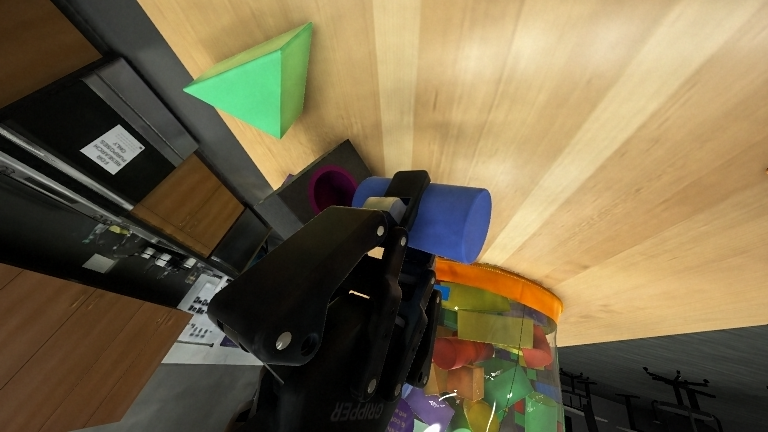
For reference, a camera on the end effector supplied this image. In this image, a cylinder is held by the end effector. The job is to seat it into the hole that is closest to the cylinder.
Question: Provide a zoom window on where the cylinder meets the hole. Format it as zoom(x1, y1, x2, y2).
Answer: zoom(270, 40, 530, 300)
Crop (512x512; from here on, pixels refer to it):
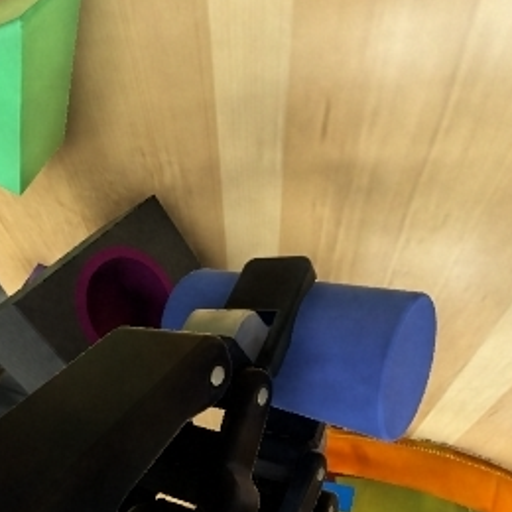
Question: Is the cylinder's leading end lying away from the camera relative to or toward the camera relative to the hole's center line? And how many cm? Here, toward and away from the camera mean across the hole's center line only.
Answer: toward, 0.45 cm
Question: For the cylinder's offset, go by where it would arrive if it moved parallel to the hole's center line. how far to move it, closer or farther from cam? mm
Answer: farther, 4.5 mm
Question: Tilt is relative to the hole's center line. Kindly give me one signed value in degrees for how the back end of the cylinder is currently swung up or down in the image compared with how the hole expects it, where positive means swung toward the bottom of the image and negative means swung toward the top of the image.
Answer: +20.8°
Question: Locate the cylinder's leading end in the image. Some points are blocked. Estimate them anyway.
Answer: (199, 324)
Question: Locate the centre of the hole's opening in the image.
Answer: (132, 307)
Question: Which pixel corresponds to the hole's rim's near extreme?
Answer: (88, 319)
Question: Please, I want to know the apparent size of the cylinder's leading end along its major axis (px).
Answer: 112 px
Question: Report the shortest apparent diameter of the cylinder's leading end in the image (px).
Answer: 73 px
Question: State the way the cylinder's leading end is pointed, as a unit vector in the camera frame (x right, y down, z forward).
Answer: [-0.77, -0.20, 0.61]
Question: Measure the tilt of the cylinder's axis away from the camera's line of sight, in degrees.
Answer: 48.7°
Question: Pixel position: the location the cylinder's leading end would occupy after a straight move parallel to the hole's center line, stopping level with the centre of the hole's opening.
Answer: (135, 342)
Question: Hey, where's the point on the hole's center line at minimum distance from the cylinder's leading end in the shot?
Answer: (195, 284)
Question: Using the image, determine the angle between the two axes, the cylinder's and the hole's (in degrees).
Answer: 20.8°
